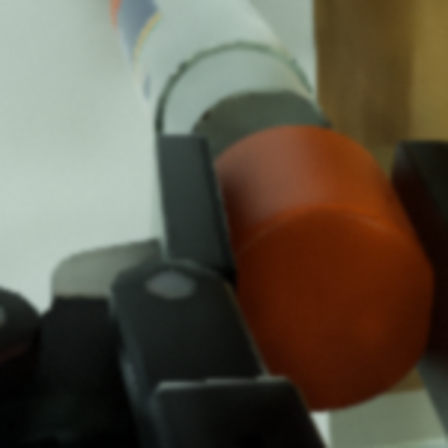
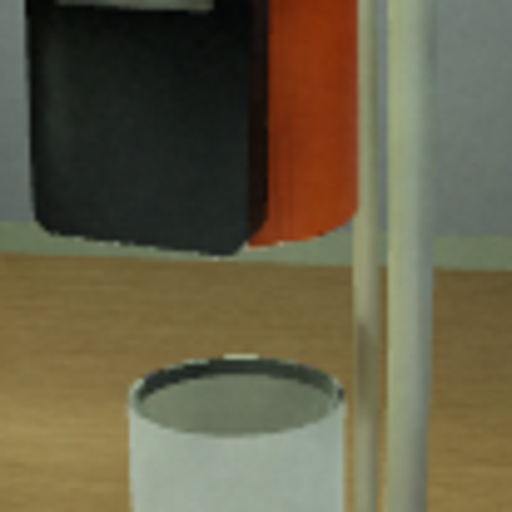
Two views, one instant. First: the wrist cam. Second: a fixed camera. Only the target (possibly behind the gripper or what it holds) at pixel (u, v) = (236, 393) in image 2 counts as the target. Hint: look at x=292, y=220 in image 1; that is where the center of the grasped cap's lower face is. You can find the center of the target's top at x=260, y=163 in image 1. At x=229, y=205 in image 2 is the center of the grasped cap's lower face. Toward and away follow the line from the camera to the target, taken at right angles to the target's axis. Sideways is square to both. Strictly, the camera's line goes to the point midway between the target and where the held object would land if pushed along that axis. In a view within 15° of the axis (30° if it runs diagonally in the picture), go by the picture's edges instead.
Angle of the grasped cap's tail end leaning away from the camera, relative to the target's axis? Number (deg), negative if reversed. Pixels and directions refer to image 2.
-5.2
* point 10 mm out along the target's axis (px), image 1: x=275, y=189
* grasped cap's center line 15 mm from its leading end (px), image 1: x=309, y=273
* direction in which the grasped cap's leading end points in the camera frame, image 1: [0.00, -0.33, 0.94]
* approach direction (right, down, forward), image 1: [-0.09, -0.31, 0.95]
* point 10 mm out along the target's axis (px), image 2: x=234, y=308
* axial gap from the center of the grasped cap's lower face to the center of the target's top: 21.5 mm
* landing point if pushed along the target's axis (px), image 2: x=233, y=394
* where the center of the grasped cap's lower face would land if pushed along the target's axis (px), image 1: x=259, y=161
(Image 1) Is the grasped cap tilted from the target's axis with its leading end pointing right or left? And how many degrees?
5.1 degrees right
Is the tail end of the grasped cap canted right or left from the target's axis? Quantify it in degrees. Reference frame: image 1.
5.1 degrees left
